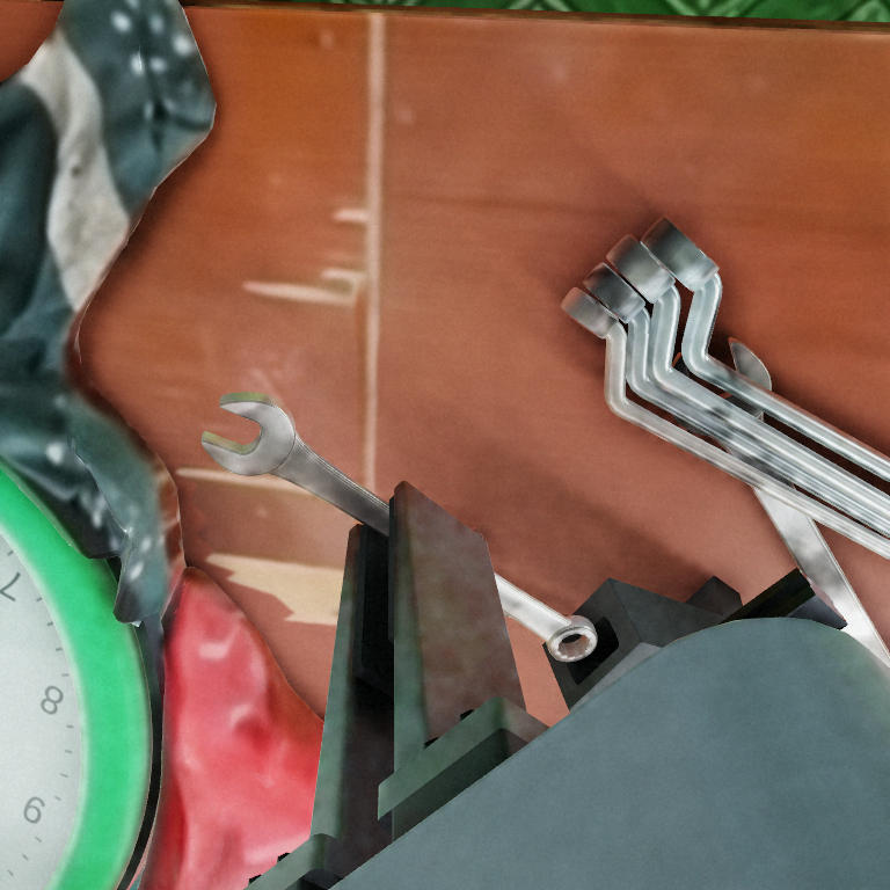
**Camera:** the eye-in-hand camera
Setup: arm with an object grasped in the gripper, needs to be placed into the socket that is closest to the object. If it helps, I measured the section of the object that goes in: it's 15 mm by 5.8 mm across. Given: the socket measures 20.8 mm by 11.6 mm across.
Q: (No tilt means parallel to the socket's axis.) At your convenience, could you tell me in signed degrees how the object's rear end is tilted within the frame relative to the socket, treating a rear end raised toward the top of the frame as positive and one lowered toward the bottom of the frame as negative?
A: +13°
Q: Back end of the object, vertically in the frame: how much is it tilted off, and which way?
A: 13°, up
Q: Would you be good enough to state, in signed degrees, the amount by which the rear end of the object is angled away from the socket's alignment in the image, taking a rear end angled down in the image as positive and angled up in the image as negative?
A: -13°
